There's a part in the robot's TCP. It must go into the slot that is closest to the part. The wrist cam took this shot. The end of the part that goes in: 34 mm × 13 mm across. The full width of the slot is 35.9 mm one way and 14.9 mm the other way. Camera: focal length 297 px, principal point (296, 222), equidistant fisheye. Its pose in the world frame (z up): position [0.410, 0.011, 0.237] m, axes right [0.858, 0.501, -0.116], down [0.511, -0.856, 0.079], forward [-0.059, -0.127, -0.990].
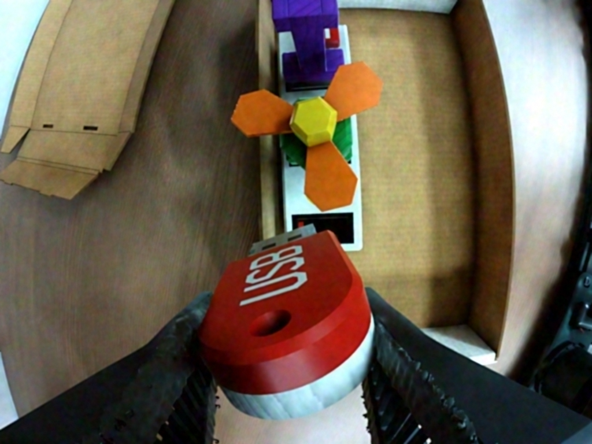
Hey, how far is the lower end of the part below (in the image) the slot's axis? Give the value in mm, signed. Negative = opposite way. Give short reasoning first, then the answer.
Leading end at (286, 243), slot at (322, 229)
Gap along the axis ≈ 48.1 mm
Pushed straight in, it lands at (296, 233)
Its miss has a component of 4.6 px down in the image
Scale that way ≈ 1.44 px/mm
Offset = 4.6 / 1.44 = 3.2 mm
Answer: 3.2
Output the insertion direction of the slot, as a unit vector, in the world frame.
[0.00, 0.00, -1.00]
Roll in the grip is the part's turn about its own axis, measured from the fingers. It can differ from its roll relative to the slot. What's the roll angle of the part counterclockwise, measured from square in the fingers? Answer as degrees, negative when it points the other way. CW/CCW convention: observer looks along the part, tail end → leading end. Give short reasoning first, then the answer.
Across its leading end, its midline runs from (257, 253) to (315, 233)
Square in the fingers, that would run from (255, 244) to (317, 242)
So it's rolled about 18° counterclockwise
Answer: 18
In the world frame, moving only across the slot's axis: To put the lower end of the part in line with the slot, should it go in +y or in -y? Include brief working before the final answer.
Move right ≈ 18.3 mm, along [0.86, 0.50, 0.00]
Move down in the image ≈ -3.2 mm, along [0.50, -0.86, 0.00]
y: 18.3 × 0.5 + -3.2 × -0.86 = 11.9 mm
Answer: +y
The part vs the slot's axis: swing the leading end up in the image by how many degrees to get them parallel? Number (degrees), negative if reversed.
-7
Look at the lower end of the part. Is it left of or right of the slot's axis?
Left
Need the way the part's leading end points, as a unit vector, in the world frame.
[-0.19, 0.04, -0.98]
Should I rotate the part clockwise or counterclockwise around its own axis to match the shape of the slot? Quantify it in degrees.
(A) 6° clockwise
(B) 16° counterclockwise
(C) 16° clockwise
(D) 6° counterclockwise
C
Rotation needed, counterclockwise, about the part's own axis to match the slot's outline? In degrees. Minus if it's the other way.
-16
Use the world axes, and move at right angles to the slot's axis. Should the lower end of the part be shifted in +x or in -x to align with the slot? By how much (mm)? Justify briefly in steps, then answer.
Move right ≈ 18.3 mm, along [0.86, 0.50, 0.00]
Move down in the image ≈ -3.2 mm, along [0.50, -0.86, 0.00]
x: 18.3 × 0.86 + -3.2 × 0.5 = 14.1 mm
Answer: +x, 14.1 mm
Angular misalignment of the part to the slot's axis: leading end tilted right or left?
Left
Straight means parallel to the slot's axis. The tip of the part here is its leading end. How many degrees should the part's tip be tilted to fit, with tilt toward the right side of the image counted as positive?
8°
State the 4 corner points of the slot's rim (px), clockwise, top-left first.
(294, 217), (350, 214), (351, 241), (295, 242)
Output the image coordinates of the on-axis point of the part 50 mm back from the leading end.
(286, 281)
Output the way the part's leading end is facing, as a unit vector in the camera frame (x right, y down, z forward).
[-0.03, -0.21, 0.98]
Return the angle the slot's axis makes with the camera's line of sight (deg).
6°
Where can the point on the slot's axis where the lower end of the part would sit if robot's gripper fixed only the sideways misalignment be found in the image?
(320, 238)
